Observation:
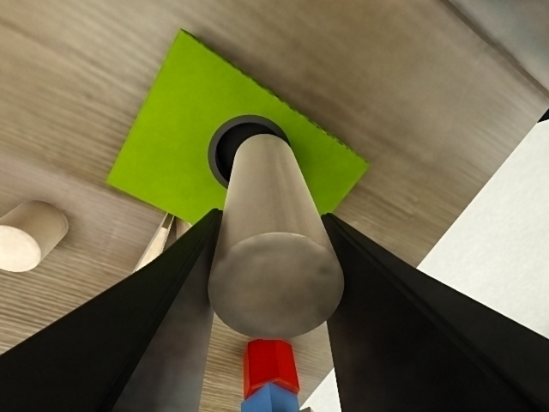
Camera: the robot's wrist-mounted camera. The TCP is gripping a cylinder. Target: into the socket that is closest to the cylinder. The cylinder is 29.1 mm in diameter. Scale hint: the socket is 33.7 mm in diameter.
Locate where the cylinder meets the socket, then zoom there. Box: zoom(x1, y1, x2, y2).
zoom(120, 60, 410, 350)
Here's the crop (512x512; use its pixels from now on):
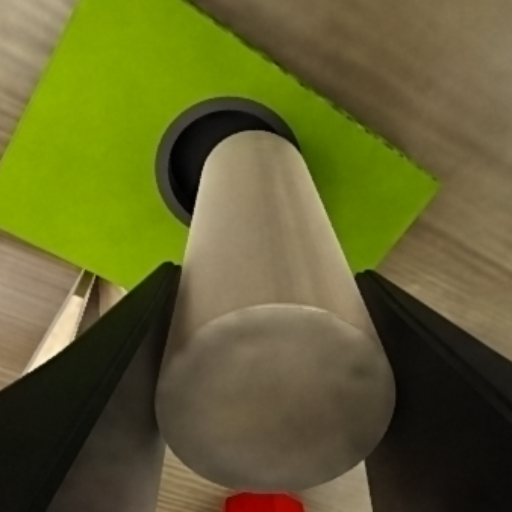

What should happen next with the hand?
Swing the cylinder's rear end 3° to the right, pivoting on its leading end. Move the cylinder 6.1 mm to the left and 3.2 mm nearer to the camera. Then guide it straight in.

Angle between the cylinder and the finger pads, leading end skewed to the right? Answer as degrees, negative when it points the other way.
0
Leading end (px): x=255, y=183
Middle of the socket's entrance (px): x=229, y=172
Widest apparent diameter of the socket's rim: 122 px
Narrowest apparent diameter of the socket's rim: 118 px
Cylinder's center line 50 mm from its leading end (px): x=263, y=265
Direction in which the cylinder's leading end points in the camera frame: [-0.06, -0.43, 0.90]
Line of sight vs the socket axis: 18°
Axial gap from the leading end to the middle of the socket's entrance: 4.4 mm
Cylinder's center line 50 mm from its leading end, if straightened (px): x=278, y=269
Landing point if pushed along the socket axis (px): x=253, y=178
